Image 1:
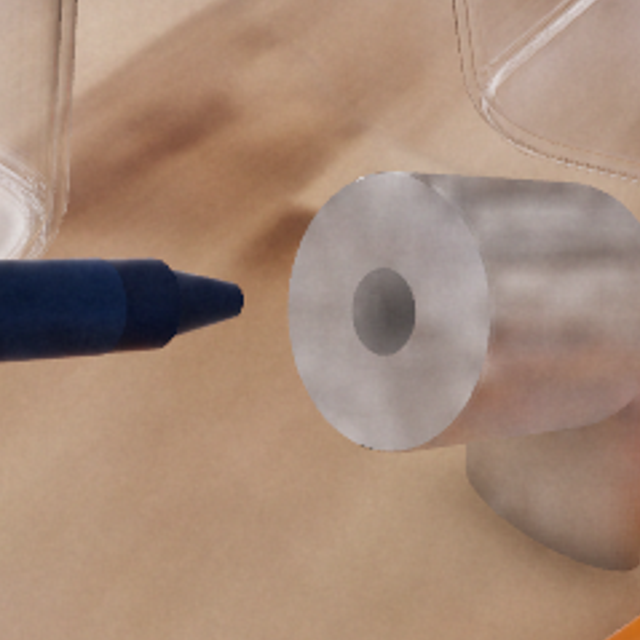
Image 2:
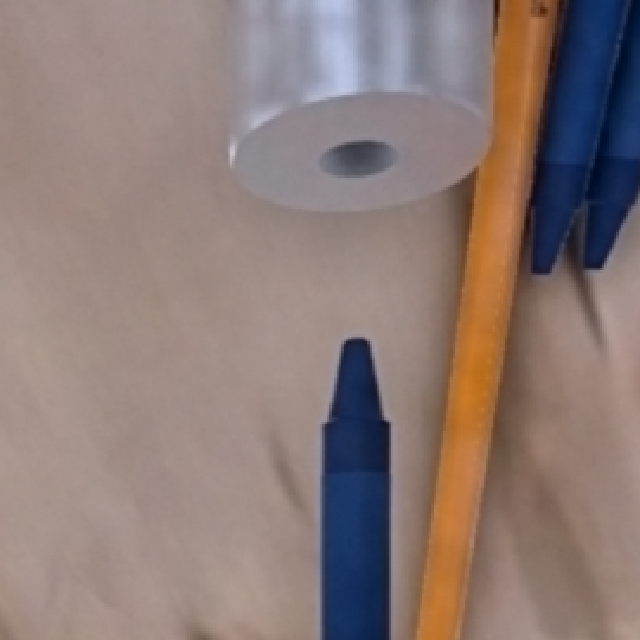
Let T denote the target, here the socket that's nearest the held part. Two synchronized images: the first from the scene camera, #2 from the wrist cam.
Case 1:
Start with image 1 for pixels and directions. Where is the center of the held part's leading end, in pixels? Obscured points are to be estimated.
(235, 300)
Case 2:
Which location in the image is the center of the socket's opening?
(383, 311)
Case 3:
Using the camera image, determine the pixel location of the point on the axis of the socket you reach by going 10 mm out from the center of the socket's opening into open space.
(311, 314)
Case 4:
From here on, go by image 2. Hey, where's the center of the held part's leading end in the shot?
(356, 339)
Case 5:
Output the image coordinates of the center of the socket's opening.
(358, 160)
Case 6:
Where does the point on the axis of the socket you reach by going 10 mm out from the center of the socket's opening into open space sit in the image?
(358, 253)
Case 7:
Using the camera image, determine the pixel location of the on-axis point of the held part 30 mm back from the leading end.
(355, 606)
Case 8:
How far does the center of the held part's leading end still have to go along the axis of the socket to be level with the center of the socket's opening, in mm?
19.8 mm
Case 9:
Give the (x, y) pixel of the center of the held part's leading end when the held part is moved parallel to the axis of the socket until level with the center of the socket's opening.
(354, 153)
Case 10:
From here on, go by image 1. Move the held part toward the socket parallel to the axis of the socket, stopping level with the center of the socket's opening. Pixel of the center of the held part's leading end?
(384, 295)
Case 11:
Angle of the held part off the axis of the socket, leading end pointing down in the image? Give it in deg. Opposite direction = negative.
-1
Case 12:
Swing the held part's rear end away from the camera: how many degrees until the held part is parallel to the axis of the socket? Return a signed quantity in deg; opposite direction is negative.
-1
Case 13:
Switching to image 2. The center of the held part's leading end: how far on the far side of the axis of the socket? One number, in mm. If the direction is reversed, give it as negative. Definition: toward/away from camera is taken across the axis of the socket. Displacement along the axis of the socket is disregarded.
-1.6
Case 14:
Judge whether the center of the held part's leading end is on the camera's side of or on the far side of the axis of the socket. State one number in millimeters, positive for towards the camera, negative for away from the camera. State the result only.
+1.6
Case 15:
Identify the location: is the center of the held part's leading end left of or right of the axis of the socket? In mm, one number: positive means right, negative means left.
-0.4
